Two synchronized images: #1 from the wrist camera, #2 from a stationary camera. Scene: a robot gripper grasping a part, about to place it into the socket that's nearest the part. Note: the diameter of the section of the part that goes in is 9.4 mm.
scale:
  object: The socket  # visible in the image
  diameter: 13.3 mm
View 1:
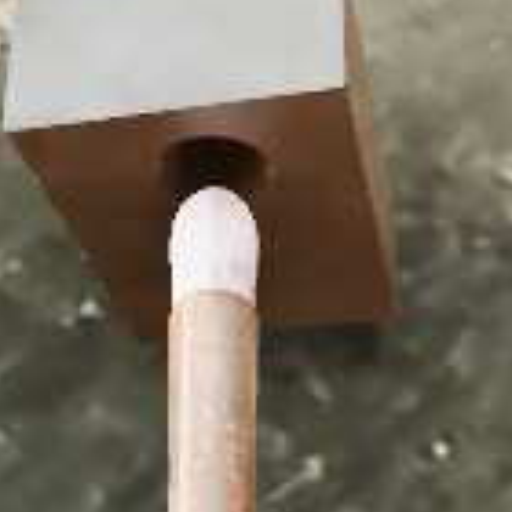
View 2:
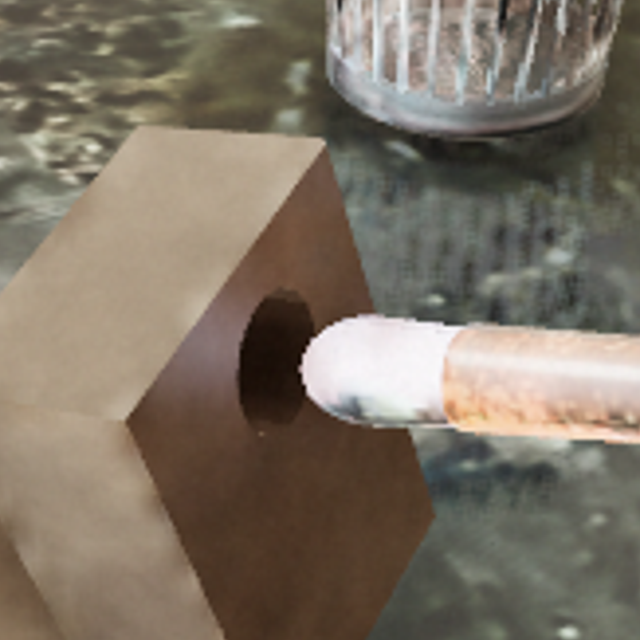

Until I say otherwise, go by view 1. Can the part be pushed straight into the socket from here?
Not yet. Swing the part's rear end 4° away from the camera, pivoting on its leading end. Then push it straight in.
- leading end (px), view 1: (215, 194)
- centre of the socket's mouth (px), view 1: (212, 172)
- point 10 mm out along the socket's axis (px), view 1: (211, 248)
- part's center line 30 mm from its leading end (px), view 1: (213, 433)
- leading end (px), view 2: (307, 366)
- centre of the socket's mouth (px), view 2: (277, 362)
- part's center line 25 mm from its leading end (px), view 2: (569, 384)
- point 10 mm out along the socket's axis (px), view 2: (375, 377)
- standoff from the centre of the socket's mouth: 2.9 mm
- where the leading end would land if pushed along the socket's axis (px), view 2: (279, 362)
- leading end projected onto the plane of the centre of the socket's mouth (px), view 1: (215, 173)
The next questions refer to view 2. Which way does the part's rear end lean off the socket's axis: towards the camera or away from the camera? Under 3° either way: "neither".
neither
